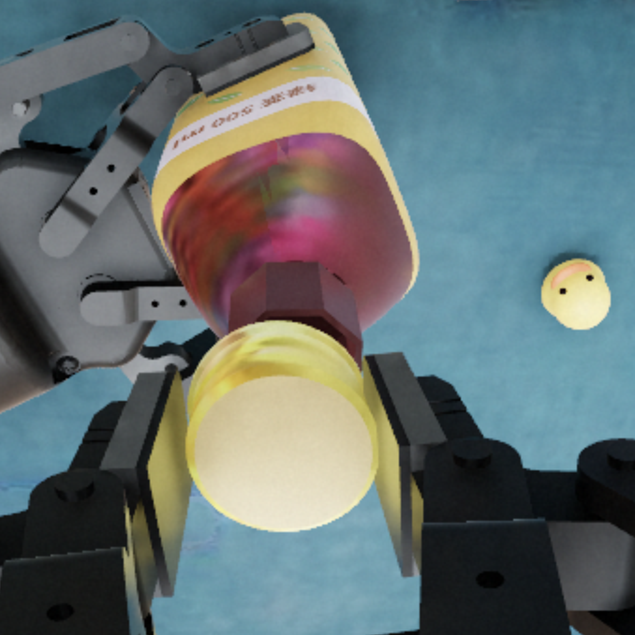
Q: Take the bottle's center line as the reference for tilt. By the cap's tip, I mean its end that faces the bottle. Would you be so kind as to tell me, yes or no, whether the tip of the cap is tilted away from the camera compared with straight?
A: Yes
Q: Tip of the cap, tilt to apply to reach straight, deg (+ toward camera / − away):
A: 17°
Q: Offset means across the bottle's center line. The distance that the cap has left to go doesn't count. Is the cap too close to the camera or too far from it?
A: Too far
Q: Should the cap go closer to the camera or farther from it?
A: Closer
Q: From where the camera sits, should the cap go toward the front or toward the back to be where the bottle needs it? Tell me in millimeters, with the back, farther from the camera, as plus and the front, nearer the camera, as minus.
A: -3.0 mm
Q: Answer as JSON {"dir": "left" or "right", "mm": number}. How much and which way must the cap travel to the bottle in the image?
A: {"dir": "right", "mm": 3.7}
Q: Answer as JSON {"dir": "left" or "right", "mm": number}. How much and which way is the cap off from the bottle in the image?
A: {"dir": "left", "mm": 3.7}
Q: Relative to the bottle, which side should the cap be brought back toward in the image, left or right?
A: Right
